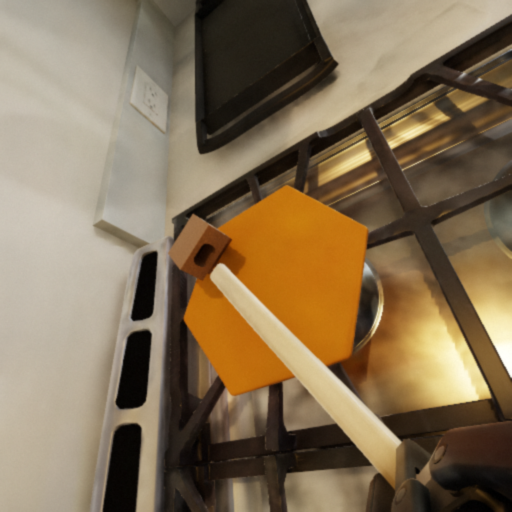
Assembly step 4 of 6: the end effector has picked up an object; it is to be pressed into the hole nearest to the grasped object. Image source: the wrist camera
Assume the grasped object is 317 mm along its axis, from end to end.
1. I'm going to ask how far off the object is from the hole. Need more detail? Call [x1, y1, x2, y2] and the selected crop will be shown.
[180, 220, 280, 320]
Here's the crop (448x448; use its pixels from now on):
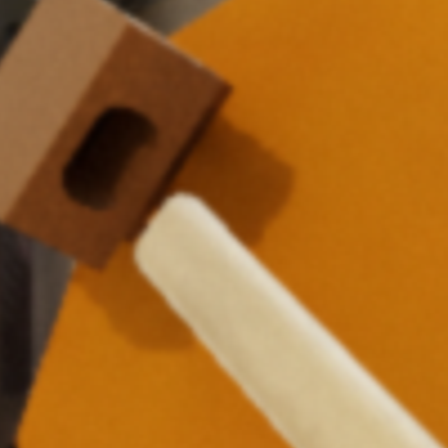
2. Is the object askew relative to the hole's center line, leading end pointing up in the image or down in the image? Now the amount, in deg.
Up, 11°
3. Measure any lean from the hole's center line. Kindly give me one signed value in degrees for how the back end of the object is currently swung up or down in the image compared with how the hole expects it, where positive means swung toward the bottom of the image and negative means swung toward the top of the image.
+11°
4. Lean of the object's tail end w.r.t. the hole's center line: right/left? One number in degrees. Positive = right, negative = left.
7
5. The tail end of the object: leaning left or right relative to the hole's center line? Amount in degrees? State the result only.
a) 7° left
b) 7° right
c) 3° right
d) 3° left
b
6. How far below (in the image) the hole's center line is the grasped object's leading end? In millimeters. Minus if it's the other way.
6.0
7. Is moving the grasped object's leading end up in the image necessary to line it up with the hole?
Yes
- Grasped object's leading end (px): (161, 225)
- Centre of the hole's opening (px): (110, 158)
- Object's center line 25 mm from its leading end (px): (234, 302)
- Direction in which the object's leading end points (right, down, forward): [-0.55, -0.46, 0.69]
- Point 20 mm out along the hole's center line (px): (148, 195)
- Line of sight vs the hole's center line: 26°
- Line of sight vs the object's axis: 43°
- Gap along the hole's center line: 19.9 mm
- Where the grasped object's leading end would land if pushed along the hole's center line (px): (123, 187)
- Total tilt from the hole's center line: 13°
